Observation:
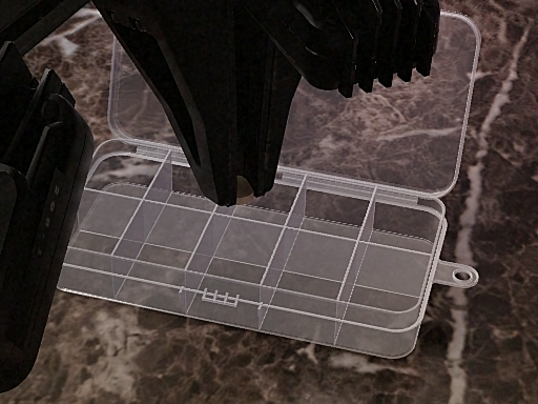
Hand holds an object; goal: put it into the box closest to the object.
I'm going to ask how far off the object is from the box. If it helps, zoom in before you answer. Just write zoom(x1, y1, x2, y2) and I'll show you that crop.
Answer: zoom(160, 150, 320, 310)
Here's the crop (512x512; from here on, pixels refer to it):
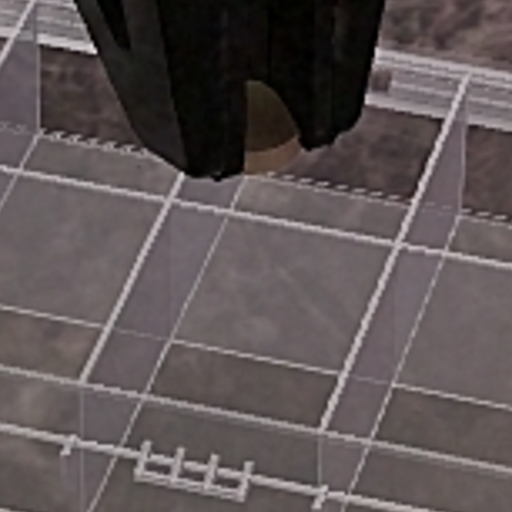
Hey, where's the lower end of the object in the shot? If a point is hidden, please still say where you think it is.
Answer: (243, 150)
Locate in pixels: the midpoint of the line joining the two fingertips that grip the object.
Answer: (250, 132)
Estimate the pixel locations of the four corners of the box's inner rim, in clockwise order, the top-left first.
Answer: (172, 203), (393, 245), (317, 430), (85, 383)
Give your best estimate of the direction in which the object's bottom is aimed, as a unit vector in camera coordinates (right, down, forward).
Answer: [-0.02, 0.79, 0.61]
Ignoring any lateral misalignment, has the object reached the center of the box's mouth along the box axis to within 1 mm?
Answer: No
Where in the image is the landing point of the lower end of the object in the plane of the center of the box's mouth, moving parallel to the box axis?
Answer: (241, 315)
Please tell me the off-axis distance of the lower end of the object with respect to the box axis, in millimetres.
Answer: 0.3 mm
